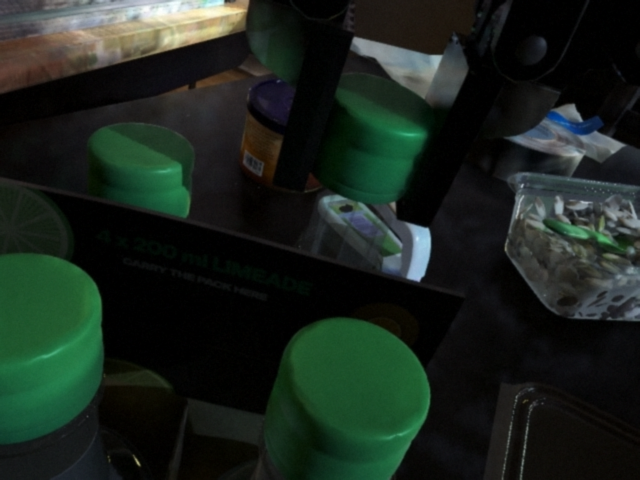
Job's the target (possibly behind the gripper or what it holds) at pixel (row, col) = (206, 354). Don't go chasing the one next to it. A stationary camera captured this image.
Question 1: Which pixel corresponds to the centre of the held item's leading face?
[356, 170]
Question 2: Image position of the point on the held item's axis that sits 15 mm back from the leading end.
[378, 114]
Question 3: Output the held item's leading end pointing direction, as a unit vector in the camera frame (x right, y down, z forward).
[-0.27, 0.72, 0.64]
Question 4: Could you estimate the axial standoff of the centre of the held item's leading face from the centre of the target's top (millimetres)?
12.7 mm
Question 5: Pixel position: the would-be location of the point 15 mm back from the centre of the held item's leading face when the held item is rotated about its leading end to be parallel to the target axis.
[375, 110]
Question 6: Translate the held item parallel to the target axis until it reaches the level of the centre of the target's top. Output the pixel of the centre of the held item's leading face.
[342, 214]
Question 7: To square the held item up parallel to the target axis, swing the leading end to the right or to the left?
right
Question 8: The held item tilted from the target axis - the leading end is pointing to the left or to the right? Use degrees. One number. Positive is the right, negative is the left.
-4
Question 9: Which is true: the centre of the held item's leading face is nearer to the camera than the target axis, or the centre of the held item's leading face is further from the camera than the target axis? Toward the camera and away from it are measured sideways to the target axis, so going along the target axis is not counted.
nearer
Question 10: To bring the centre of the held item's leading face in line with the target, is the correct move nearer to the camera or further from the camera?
further
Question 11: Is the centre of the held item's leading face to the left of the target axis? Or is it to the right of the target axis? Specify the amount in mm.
left, 2.3 mm
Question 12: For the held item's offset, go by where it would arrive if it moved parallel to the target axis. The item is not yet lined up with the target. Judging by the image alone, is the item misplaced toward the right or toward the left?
Toward the left
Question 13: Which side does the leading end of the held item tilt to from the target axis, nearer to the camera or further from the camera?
further
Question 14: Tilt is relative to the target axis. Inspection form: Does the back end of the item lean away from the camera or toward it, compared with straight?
The back end leans 5° toward the camera.
